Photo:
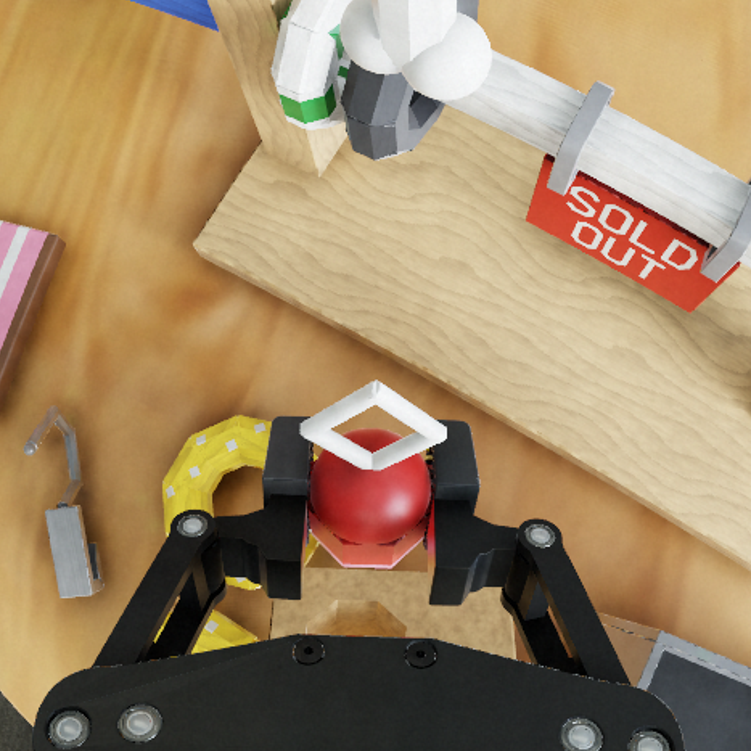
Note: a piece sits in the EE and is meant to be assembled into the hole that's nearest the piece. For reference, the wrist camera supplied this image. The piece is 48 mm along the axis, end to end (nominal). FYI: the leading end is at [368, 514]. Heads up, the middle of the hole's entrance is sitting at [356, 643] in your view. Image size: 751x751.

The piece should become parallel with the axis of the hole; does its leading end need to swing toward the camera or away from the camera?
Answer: Toward

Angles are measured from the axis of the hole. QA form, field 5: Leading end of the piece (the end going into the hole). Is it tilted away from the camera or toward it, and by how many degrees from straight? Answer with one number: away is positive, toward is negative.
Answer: 16°

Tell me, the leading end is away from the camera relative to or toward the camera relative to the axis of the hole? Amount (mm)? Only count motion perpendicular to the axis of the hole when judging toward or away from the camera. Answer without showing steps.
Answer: Away, 8.3 mm

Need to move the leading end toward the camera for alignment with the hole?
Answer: Yes

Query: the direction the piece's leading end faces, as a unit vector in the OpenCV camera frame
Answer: [0.04, 0.43, 0.90]

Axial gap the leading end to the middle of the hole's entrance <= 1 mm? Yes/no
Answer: No

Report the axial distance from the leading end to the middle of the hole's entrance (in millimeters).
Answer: 36.9 mm

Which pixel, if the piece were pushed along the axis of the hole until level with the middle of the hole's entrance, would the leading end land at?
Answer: [360, 612]

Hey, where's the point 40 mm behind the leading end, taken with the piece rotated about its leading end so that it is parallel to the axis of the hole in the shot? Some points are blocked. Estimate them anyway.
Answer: [379, 360]
